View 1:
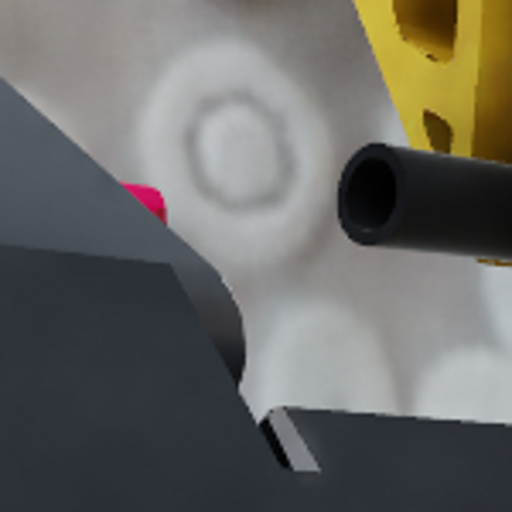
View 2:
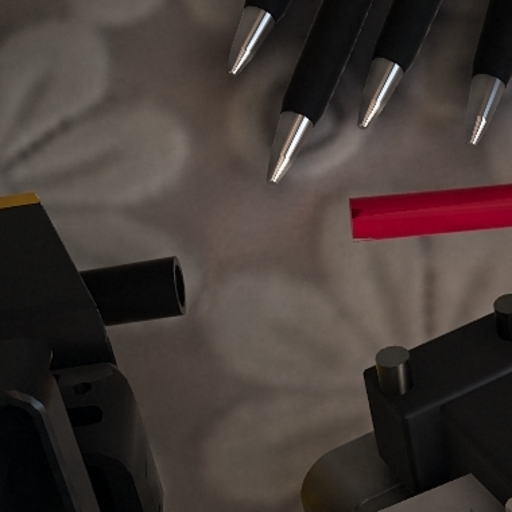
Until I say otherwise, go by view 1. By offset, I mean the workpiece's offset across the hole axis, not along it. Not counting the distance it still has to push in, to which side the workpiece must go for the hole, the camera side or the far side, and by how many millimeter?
To the far side, 3.3 mm.
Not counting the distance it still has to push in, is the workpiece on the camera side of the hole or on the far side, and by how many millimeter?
On the camera side, 3.3 mm.
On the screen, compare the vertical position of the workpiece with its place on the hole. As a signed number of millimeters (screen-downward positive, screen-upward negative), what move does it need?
-5.9 mm
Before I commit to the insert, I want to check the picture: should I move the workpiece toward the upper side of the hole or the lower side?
Move it toward the upper side in the picture.
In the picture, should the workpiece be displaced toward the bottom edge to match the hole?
No
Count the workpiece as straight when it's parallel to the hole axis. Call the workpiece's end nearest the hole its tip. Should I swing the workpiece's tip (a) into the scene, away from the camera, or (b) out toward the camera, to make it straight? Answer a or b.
a
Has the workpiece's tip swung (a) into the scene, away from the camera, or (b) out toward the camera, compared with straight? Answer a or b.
b
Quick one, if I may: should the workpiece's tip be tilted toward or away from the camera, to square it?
Away
